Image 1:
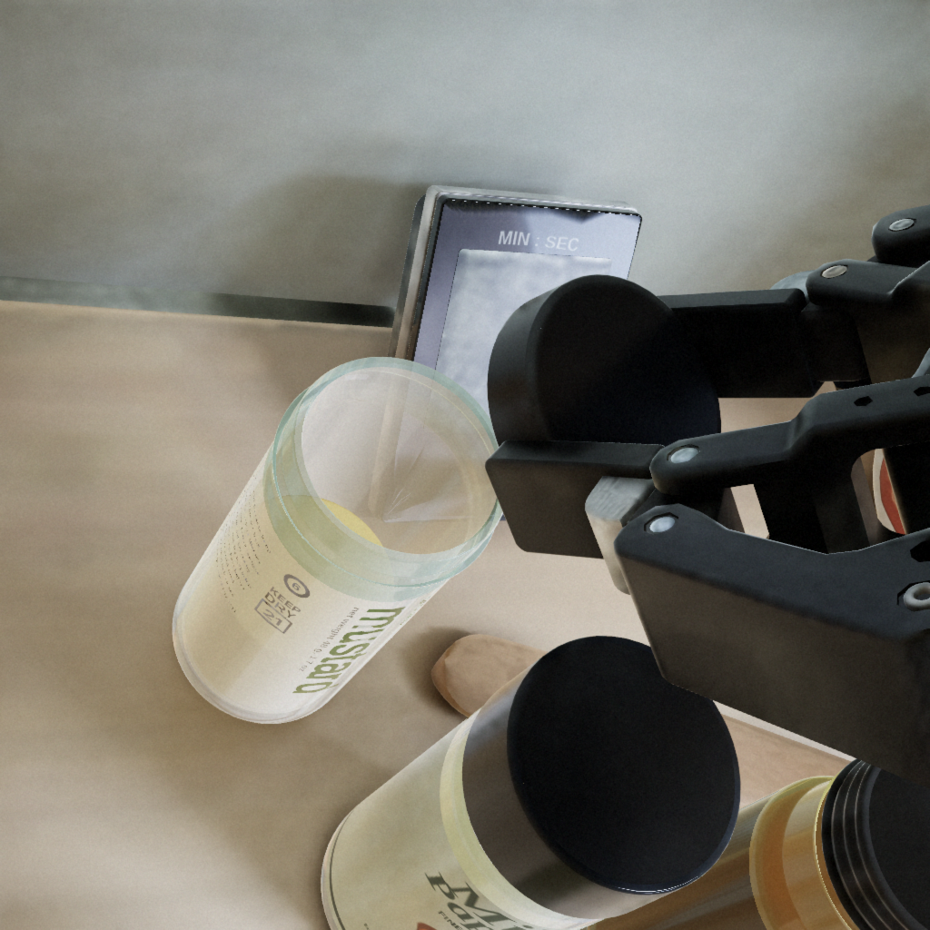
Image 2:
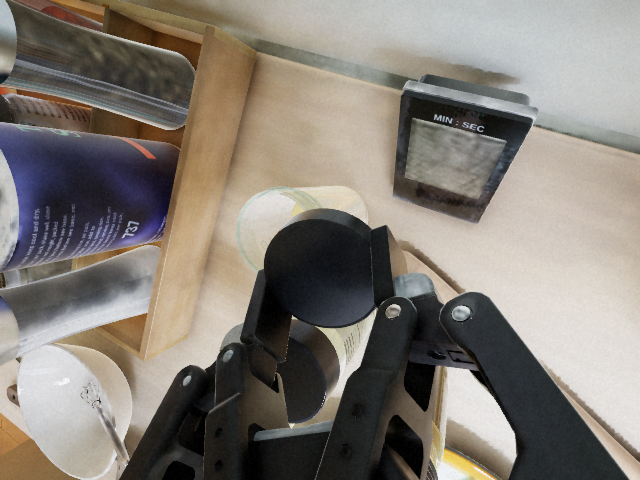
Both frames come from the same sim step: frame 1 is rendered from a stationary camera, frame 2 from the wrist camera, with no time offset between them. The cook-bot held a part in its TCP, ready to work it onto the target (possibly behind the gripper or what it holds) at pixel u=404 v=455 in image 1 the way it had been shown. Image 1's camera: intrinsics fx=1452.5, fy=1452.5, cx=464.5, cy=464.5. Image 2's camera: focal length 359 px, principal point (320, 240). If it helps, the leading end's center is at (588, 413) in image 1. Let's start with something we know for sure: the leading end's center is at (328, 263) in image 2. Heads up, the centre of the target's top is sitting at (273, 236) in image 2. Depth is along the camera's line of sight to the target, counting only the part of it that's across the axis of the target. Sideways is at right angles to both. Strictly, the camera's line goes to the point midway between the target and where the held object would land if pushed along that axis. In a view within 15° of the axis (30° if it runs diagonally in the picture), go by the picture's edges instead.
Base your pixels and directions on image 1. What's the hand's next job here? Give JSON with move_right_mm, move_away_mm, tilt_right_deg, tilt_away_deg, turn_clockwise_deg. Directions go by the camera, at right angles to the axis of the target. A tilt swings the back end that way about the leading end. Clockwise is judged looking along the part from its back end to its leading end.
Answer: {"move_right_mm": -21.9, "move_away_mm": -27.5, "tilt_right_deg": -16, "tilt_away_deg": 0, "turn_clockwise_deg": 0}
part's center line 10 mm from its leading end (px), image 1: (622, 399)
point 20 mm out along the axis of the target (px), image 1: (443, 406)
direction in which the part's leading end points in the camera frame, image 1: [-0.58, 0.25, 0.78]
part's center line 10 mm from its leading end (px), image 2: (322, 275)
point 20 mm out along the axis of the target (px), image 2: (252, 242)
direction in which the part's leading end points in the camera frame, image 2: [0.25, -0.41, 0.88]
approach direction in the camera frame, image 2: [0.37, -0.15, 0.92]
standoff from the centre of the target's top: 14 mm
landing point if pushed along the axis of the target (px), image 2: (338, 257)
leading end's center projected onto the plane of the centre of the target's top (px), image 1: (557, 445)
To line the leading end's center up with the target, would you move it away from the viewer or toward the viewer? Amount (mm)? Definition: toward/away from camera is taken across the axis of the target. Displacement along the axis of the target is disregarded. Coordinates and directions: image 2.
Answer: 28 mm away
